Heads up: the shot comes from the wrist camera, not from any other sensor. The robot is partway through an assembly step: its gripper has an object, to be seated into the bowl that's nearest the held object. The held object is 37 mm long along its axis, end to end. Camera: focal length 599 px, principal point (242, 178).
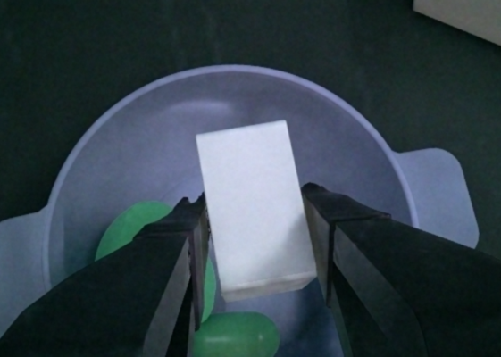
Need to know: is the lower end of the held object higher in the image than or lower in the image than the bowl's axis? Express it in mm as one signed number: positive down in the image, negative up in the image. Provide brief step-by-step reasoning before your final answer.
Lower end at (251, 230), bowl at (231, 237)
Gap along the axis ≈ 20.5 mm
Pushed straight in, it lands at (250, 242)
Its miss has a component of 5.0 px down in the image
Scale that way ≈ 3.17 px/mm
Offset = 5.0 / 3.17 = 1.6 mm
=> +1.6

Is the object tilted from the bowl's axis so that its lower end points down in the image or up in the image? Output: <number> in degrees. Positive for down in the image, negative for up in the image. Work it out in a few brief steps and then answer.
Lower end at (251, 230)
30 mm back along its center line: (253, 208)
If it were straight, that would be at (254, 207)
The difference has a component of 0.2 px down in the image
At about 4.23 px/mm, that's 0.2 / 4.23 = 0.0 mm
Its top leans asin(0.0 / 30) = 0° that way
=> 0

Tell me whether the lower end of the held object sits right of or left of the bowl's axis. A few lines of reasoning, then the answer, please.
Lower end at (251, 230), bowl at (231, 237)
Gap along the axis ≈ 20.5 mm
Pushed straight in, it lands at (250, 242)
Its miss has a component of 18.9 px right
Scale that way ≈ 3.2 px/mm
Offset = 18.9 / 3.2 = 5.9 mm
=> right

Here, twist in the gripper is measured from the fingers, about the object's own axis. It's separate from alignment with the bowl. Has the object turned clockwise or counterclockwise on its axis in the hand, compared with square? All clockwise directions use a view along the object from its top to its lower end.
counterclockwise
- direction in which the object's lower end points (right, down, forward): [0.00, 0.26, 0.97]
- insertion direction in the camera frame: [-0.01, 0.26, 0.97]
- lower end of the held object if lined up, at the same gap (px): (230, 225)
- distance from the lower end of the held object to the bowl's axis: 6.1 mm
